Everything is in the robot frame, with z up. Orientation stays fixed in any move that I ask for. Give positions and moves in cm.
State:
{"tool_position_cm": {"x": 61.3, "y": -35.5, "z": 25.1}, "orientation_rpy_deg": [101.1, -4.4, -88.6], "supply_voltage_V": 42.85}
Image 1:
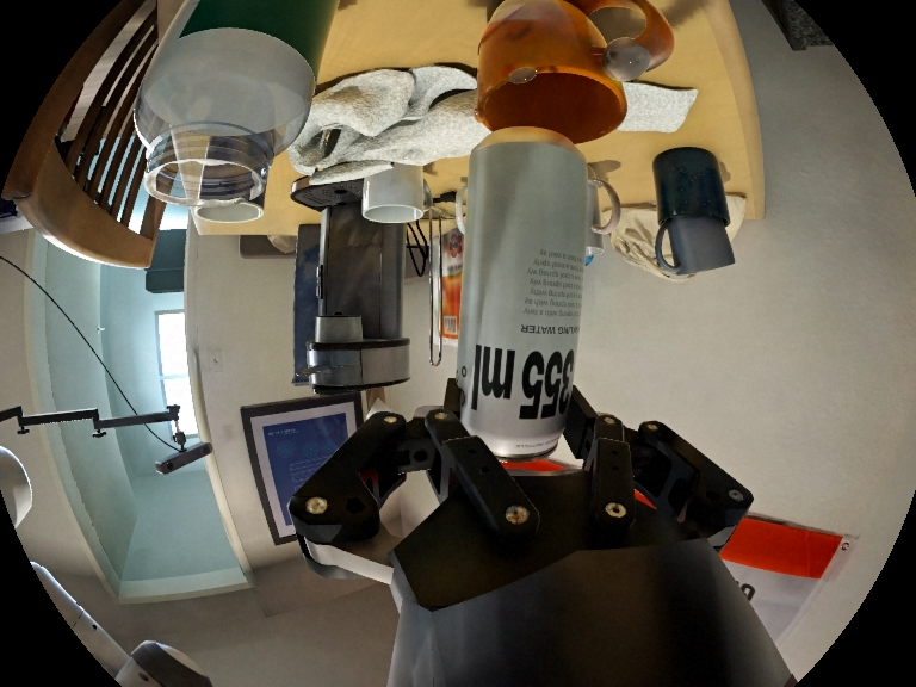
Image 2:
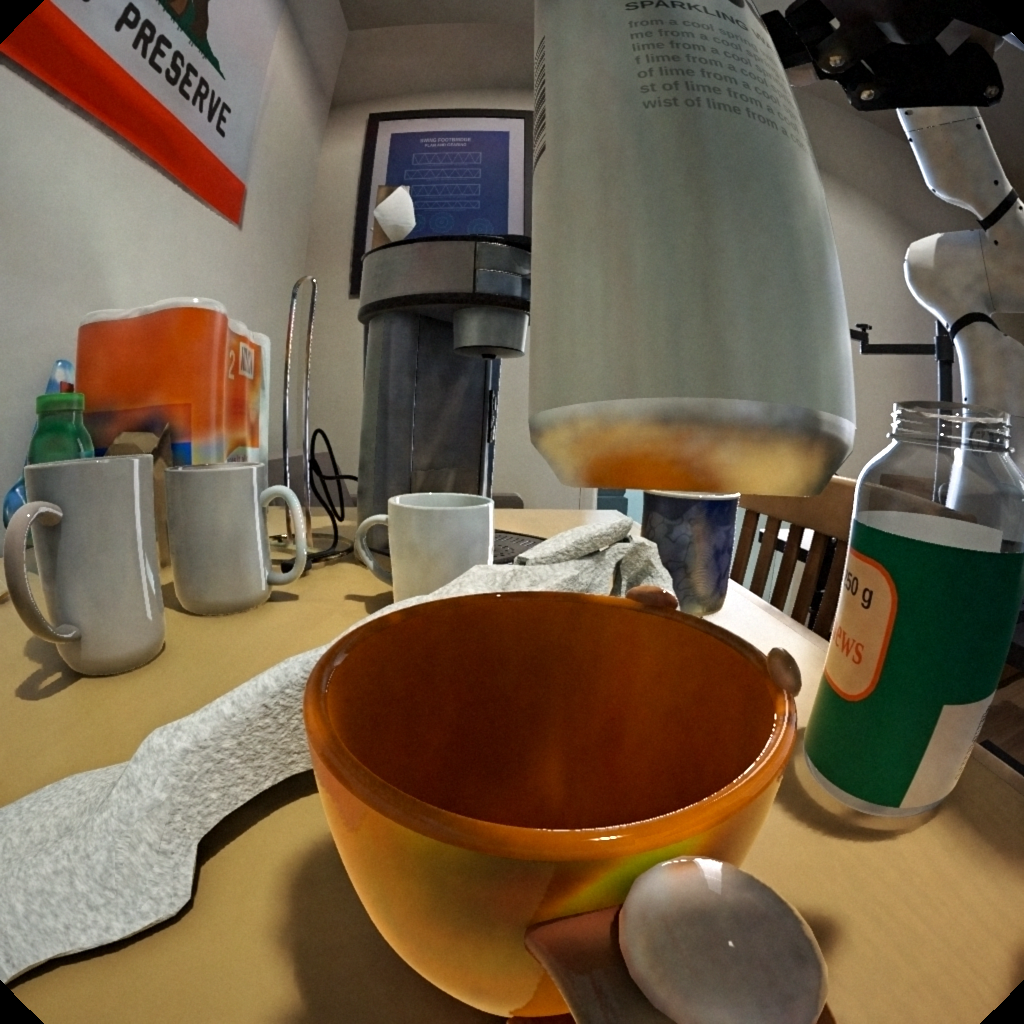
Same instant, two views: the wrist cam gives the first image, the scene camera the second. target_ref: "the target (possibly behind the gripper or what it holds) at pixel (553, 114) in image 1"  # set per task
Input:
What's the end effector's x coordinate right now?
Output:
61.3 cm
